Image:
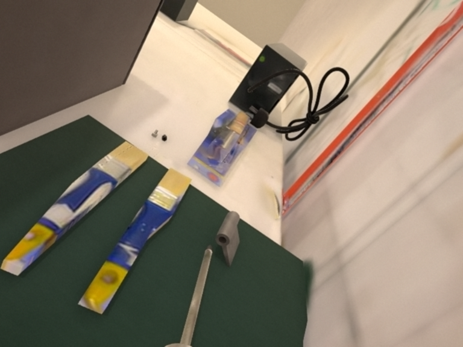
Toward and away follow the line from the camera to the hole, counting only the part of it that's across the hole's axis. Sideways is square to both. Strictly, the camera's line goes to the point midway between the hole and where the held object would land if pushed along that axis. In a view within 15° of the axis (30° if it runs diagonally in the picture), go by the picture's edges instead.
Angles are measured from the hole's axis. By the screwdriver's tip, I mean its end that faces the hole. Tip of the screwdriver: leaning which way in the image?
Left
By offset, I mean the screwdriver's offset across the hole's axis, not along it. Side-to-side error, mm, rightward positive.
-8 mm
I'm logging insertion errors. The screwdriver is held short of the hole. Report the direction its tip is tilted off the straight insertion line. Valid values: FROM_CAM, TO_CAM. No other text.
FROM_CAM
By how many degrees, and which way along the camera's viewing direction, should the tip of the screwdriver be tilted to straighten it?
7.8° toward the camera
